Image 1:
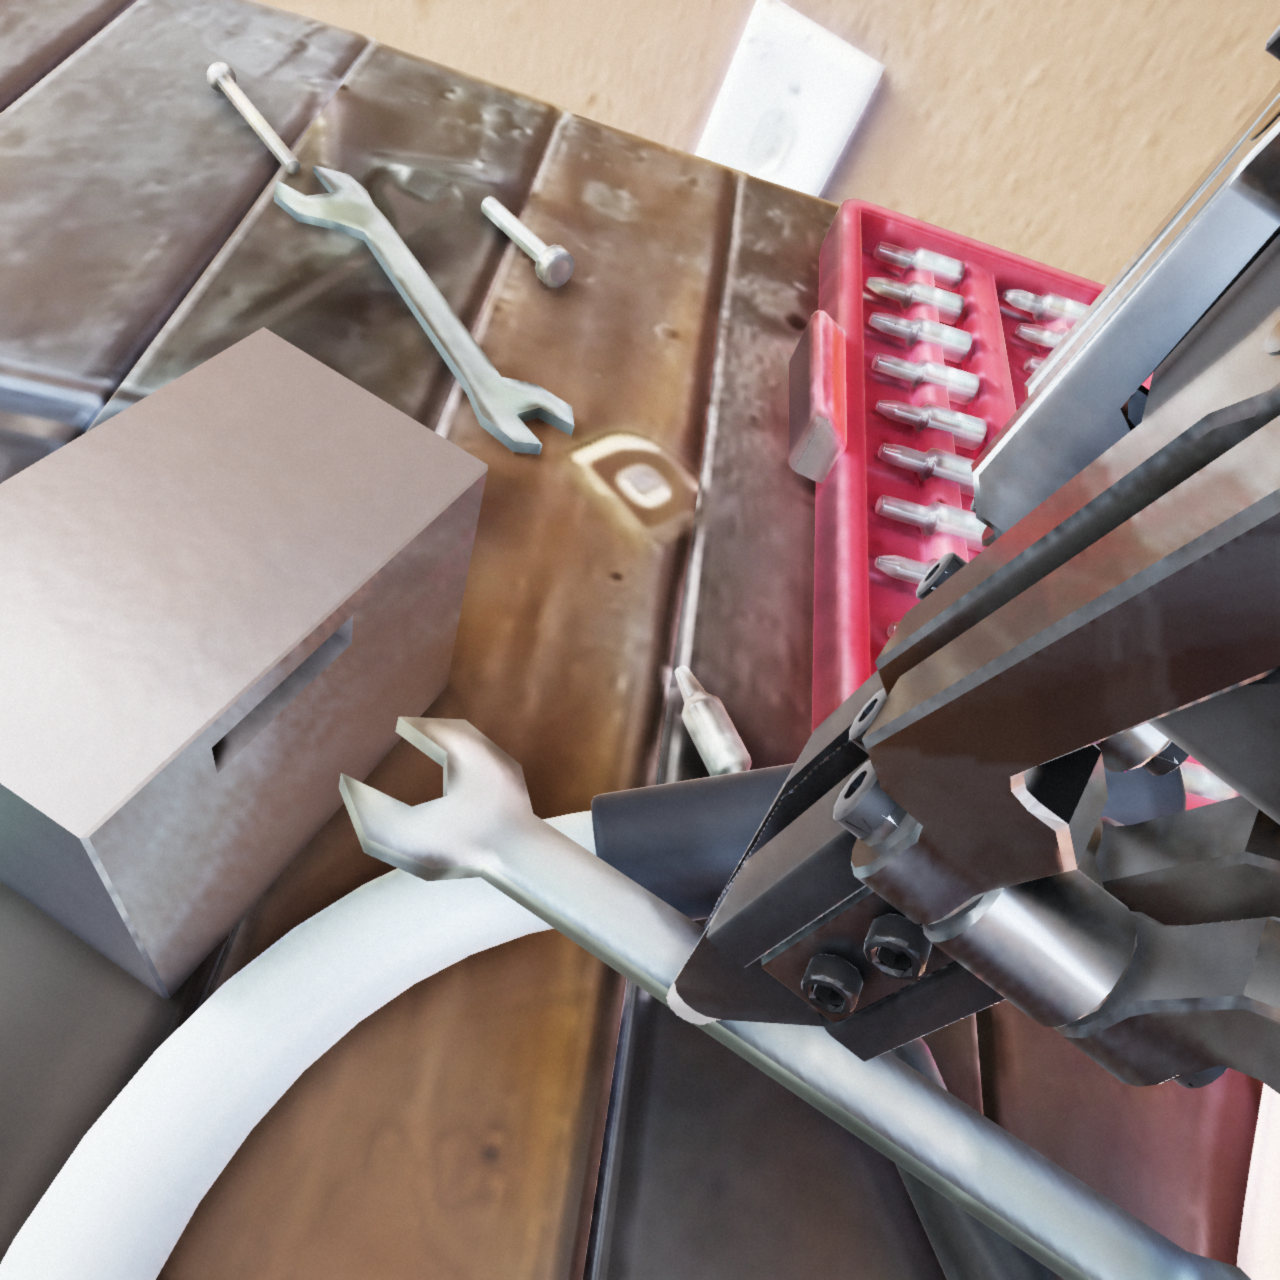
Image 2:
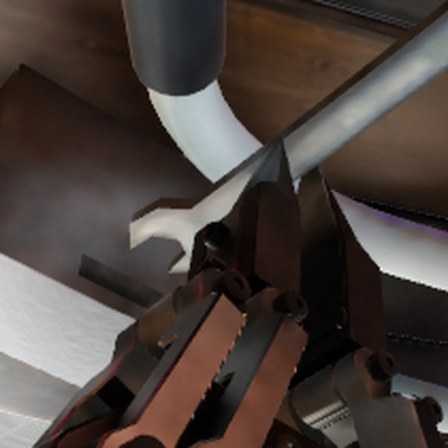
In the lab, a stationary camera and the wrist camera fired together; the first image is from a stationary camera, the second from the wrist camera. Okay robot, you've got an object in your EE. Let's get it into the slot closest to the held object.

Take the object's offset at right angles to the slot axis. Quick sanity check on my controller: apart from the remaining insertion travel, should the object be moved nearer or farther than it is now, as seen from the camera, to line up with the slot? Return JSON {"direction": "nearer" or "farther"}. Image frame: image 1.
{"direction": "nearer"}
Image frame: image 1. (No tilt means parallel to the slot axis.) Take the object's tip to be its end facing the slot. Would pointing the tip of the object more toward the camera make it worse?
No
